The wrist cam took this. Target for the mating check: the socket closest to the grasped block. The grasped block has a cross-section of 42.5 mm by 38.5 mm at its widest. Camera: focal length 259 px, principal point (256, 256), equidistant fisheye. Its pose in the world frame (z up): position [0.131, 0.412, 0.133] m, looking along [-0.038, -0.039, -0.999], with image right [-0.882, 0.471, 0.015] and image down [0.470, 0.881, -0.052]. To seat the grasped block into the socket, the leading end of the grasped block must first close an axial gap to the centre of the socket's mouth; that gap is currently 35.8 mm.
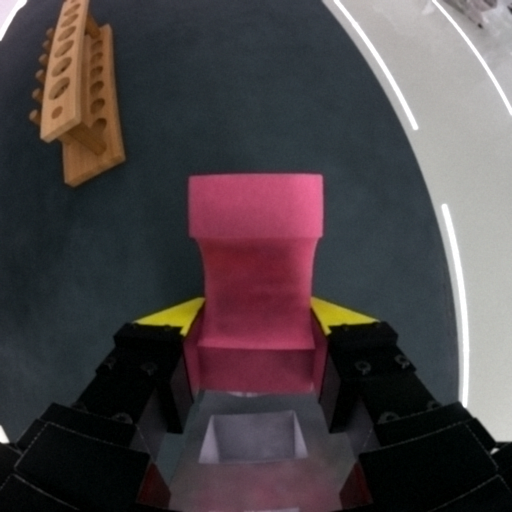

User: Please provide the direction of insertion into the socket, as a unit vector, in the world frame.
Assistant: [0.41, 0.91, 0.00]
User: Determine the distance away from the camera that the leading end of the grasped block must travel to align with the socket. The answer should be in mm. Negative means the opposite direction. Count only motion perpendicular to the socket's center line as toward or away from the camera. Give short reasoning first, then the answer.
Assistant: Leading end at (257, 366), socket at (252, 435)
Gap along the axis ≈ 35.8 mm
Pushed straight in, it lands at (262, 431)
Its miss has a component of 3.0 px away from the camera
Scale that way ≈ 1.15 px/mm
Offset = 3.0 / 1.15 = 2.6 mm
Answer: -2.6
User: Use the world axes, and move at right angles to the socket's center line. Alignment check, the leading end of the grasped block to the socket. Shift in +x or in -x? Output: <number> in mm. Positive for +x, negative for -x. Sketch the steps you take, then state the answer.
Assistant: Move right ≈ -5.0 mm, along [-0.91, 0.41, -0.03]
Move away from the camera ≈ -2.6 mm, along [0.03, -0.01, -1.00]
x: -5.0 × -0.91 + -2.6 × 0.03 = 4.5 mm
Answer: 4.5
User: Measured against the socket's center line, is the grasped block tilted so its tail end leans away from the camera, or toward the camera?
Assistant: Toward
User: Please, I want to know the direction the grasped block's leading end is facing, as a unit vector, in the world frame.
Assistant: [0.46, 0.87, -0.19]
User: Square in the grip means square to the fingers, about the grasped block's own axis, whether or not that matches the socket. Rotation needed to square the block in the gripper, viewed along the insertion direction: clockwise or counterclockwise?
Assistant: Counterclockwise
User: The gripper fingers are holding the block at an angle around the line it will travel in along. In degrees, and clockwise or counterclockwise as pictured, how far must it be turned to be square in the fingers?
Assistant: 3 degrees, counterclockwise
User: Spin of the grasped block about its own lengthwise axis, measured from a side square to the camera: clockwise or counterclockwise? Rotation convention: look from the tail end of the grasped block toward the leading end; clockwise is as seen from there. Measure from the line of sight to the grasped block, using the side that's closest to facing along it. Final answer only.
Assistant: Clockwise
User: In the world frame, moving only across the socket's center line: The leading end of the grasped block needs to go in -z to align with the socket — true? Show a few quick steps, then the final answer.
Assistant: Move right ≈ -5.0 mm, along [-0.91, 0.41, -0.03]
Move away from the camera ≈ -2.6 mm, along [0.03, -0.01, -1.00]
z: -5.0 × -0.03 + -2.6 × -1.0 = 2.8 mm
Answer: No
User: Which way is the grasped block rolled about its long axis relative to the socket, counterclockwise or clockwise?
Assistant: Clockwise
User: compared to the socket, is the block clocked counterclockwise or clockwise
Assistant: clockwise
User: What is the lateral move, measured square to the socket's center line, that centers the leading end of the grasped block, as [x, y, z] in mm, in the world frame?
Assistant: [4.5, -2.0, 2.8]
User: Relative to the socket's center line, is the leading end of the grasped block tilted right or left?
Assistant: Left
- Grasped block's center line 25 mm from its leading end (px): (257, 314)
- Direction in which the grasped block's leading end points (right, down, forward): [0.00, 0.99, 0.13]
